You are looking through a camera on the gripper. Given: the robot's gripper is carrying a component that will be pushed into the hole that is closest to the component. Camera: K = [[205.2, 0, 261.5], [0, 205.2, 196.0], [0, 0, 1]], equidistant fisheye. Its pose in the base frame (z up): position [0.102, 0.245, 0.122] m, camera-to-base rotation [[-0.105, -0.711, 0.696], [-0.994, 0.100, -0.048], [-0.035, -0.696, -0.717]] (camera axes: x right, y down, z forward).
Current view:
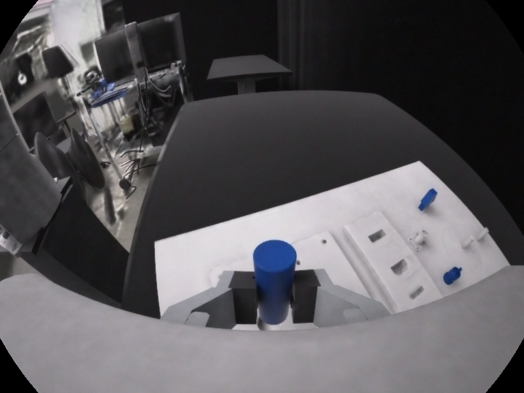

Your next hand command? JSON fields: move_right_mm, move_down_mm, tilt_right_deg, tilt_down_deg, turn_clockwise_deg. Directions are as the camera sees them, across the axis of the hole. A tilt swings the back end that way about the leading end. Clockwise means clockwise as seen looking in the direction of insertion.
{"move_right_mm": -2.4, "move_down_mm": -0.1, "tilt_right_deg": 0, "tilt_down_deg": 13, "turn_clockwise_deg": 0}
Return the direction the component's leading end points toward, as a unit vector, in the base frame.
[-0.22, 0.03, -0.97]
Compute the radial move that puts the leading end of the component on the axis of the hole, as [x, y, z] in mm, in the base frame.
[0.3, 2.4, 0.0]
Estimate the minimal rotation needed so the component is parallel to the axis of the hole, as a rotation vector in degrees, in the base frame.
[-1, -13, 0]
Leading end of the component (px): (273, 312)
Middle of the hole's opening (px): (269, 322)
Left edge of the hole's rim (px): (257, 322)
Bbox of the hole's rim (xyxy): [257, 311, 281, 333]
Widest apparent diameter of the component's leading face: 29 px
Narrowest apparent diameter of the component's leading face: 25 px
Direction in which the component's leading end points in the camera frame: [0.03, 0.84, 0.54]
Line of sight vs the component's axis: 25°
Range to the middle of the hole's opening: 15.0 cm
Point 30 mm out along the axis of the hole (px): (269, 314)
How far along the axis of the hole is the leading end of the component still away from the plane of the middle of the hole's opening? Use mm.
Can't tell exactly from nearly end-on: about 33 to 49 mm. A side view would help.
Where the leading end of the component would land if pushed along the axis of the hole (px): (272, 322)
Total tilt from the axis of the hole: 13°
